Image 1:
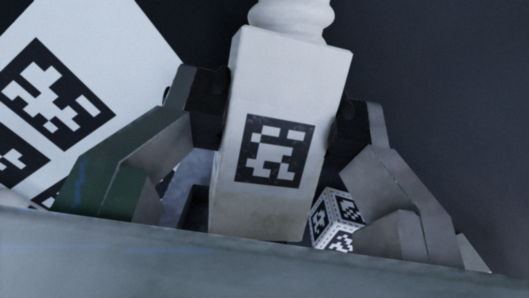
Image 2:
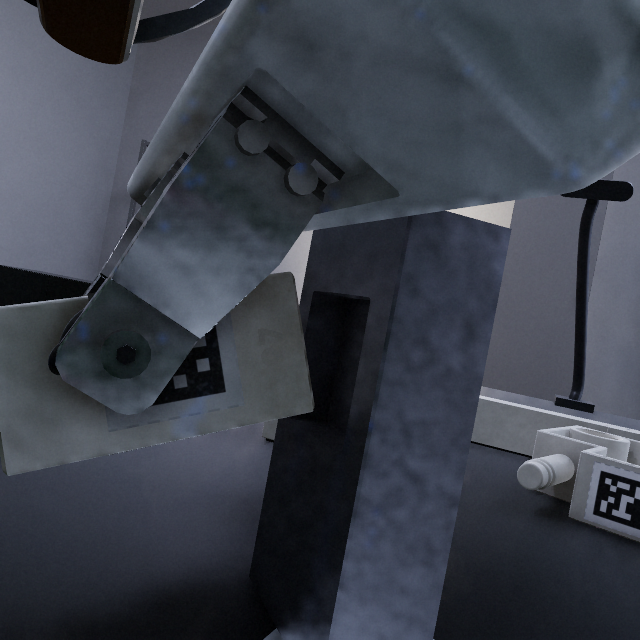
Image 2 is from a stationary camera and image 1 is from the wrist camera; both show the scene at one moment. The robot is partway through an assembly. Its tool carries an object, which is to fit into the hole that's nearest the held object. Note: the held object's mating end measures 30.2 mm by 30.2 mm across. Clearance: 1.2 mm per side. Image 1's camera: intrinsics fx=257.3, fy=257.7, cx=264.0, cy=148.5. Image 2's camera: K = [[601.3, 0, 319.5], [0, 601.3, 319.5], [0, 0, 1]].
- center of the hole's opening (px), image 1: [224, 218]
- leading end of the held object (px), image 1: [250, 214]
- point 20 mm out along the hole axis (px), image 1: [231, 180]
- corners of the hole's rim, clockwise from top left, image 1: [192, 183], [266, 195], [265, 263], [167, 250]
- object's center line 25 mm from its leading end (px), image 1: [263, 149]
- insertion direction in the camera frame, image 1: [-0.20, 0.81, 0.55]
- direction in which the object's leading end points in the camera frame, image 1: [-0.19, 0.94, 0.27]
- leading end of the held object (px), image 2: [284, 342]
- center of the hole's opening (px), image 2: [325, 364]
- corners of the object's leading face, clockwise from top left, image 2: [258, 286], [294, 270], [316, 411], [276, 402]
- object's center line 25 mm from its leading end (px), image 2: [176, 360]
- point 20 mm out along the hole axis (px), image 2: [240, 351]
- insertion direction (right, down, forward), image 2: [0.91, 0.16, 0.38]
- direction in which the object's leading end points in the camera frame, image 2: [0.92, -0.14, 0.35]
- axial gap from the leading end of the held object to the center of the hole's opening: 7 mm
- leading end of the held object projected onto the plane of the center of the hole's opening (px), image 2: [314, 347]
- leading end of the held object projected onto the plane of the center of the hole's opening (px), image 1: [246, 227]
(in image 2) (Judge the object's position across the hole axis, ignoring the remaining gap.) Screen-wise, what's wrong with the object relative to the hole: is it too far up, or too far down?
It's too far up on the screen.
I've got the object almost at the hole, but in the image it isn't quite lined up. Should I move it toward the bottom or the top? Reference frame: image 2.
bottom
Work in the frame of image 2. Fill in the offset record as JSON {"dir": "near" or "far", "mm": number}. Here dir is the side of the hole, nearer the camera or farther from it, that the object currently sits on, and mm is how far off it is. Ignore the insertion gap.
{"dir": "far", "mm": 9}
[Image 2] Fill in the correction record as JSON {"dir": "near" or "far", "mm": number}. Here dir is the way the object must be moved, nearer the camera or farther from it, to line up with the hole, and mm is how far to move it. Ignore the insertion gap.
{"dir": "near", "mm": 9}
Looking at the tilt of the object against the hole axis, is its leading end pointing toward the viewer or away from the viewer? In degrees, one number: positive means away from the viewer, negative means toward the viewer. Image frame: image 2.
-1
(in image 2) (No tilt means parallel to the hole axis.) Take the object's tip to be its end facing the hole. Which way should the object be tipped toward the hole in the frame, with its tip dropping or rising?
dropping
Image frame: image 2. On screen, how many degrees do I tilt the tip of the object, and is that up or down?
18°, down
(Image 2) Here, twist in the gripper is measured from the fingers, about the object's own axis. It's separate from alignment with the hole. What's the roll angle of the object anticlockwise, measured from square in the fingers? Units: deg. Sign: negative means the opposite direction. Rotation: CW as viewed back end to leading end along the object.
9
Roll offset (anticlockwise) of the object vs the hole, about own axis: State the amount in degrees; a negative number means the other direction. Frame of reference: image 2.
9
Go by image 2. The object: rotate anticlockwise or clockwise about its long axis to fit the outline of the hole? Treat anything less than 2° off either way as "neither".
clockwise
